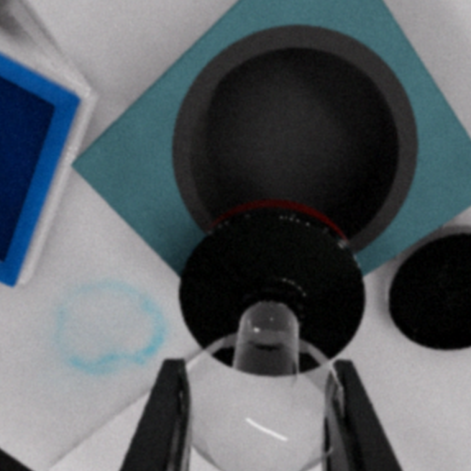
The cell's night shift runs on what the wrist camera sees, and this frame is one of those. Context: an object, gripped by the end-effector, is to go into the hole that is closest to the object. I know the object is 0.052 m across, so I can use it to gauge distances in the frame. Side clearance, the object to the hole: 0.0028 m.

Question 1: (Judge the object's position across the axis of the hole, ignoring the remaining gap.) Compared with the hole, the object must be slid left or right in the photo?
Right

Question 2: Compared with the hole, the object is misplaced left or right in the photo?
Left

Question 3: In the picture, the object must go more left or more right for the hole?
More right

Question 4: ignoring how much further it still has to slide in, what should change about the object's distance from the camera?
make it closer

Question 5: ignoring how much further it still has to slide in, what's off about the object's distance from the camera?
it's too far

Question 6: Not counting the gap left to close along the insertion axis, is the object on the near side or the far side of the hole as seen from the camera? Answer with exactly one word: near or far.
far
